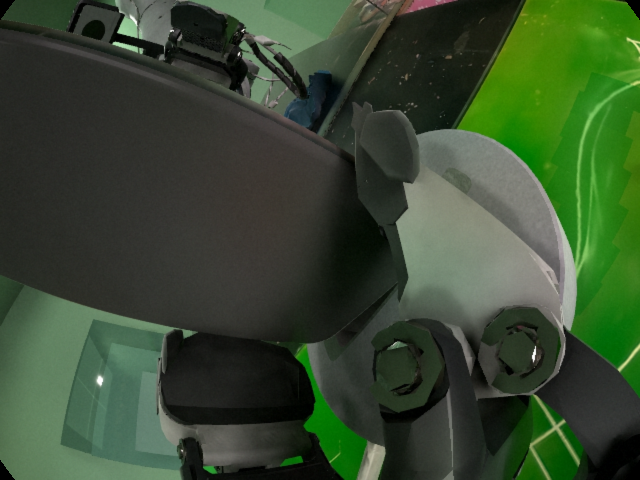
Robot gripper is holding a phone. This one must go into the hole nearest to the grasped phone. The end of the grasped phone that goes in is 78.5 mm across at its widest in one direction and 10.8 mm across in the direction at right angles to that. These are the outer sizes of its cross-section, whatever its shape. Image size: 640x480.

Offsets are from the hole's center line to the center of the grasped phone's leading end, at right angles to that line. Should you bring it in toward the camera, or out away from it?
In toward the camera
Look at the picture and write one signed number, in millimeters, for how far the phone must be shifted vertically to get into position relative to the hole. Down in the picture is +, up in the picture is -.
-5.7 mm
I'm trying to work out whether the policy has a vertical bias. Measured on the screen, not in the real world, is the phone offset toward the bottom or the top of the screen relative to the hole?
Bottom
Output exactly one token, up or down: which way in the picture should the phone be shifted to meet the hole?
up
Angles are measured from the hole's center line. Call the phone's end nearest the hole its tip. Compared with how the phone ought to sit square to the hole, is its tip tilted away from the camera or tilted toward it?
Away from the camera
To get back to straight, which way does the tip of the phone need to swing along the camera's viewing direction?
Toward the camera
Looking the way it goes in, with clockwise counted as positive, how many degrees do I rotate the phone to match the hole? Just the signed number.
-9
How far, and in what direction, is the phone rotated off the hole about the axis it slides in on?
9 degrees clockwise
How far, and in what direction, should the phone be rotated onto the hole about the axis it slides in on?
9 degrees counterclockwise
